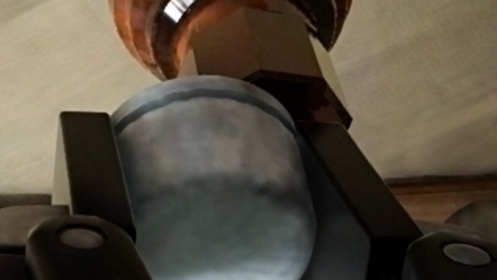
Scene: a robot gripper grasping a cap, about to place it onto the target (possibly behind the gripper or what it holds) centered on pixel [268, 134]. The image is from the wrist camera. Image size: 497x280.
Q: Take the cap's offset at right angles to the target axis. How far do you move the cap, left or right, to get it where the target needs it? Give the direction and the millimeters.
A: 11.1 mm right
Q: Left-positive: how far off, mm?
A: 11.1 mm
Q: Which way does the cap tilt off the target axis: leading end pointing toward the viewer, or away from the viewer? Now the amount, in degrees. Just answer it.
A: Toward, 1°
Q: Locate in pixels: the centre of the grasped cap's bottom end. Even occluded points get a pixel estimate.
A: [194, 154]
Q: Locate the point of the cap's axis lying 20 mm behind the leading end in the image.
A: [212, 252]
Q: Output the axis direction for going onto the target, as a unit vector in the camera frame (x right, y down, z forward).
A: [0.04, -0.61, 0.79]
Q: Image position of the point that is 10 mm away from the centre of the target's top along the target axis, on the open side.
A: [280, 178]
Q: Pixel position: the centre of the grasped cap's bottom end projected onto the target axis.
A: [274, 155]
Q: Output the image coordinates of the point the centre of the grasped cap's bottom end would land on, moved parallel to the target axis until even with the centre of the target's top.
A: [190, 132]
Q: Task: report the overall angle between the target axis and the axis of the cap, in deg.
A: 1°
